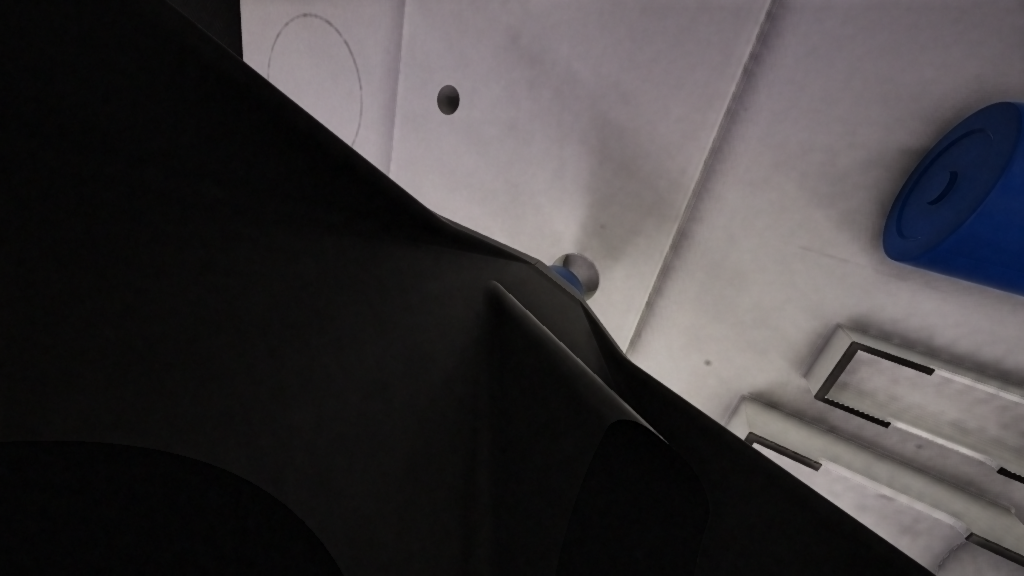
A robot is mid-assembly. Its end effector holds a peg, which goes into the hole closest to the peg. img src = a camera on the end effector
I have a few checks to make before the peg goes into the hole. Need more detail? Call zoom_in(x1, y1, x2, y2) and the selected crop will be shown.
zoom_in(510, 220, 640, 350)
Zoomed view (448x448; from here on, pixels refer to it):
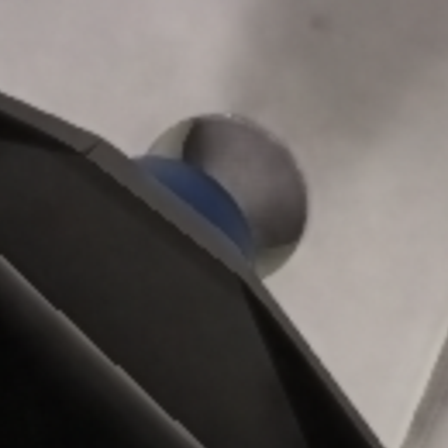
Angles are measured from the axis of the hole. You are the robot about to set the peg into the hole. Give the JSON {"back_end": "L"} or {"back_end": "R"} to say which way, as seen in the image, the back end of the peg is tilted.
{"back_end": "R"}
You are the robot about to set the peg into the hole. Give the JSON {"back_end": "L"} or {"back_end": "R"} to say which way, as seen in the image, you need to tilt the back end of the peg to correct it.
{"back_end": "L"}
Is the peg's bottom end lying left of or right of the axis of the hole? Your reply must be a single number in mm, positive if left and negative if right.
-2.5
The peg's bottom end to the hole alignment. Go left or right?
left
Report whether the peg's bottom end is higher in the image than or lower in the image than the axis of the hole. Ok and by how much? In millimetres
higher, 2.1 mm
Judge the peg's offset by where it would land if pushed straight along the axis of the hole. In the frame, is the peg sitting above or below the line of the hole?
Above
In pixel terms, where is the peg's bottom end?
(152, 258)
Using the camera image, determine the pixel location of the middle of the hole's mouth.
(217, 202)
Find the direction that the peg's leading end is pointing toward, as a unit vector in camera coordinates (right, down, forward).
[0.35, -0.19, 0.92]
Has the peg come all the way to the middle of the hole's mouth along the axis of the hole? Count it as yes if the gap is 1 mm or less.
no
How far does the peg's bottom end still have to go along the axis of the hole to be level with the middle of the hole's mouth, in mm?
24.9 mm
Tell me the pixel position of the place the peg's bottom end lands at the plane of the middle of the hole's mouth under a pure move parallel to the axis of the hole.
(244, 183)
